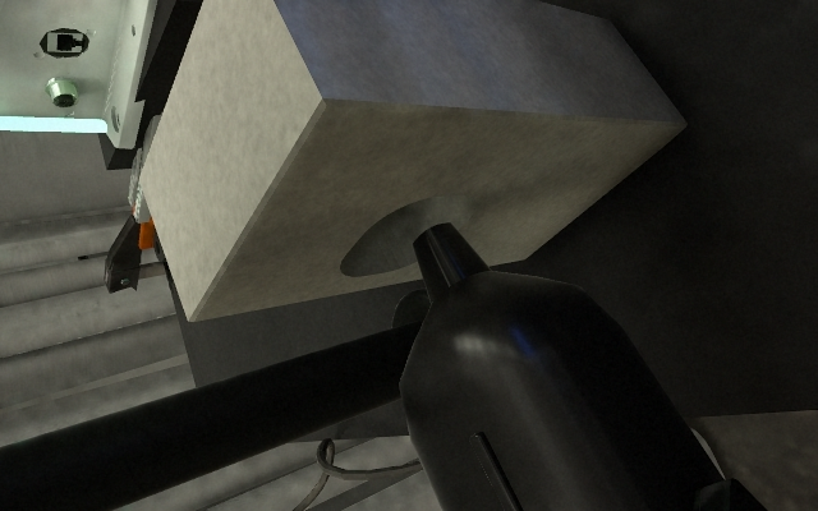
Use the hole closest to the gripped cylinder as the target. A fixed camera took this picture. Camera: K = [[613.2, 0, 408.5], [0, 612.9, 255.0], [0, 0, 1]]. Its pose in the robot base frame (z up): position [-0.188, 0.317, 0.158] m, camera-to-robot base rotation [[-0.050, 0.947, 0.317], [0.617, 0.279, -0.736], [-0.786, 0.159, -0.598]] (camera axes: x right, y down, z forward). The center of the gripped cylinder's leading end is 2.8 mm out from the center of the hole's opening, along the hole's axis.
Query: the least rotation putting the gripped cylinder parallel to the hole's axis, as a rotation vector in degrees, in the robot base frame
[1, -1, 0]

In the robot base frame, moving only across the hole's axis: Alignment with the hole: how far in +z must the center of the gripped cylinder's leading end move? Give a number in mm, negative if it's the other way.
+2.2

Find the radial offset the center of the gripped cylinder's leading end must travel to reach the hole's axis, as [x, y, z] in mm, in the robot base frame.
[3.7, -3.4, 2.2]

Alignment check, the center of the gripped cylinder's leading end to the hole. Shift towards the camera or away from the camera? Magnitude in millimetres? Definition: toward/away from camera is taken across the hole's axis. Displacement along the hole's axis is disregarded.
2.3 mm away

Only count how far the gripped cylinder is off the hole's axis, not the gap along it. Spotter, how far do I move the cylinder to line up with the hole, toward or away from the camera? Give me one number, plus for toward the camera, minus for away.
-2.3 mm

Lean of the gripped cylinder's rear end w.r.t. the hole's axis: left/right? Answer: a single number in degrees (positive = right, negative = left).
+1.0

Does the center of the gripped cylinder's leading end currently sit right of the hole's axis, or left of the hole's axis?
right
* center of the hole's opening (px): (409, 238)
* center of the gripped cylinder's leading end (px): (432, 235)
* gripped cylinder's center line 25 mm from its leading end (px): (486, 333)
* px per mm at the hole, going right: 4.4
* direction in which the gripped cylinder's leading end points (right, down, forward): [-0.44, -0.84, 0.32]
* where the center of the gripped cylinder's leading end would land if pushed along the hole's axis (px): (426, 224)
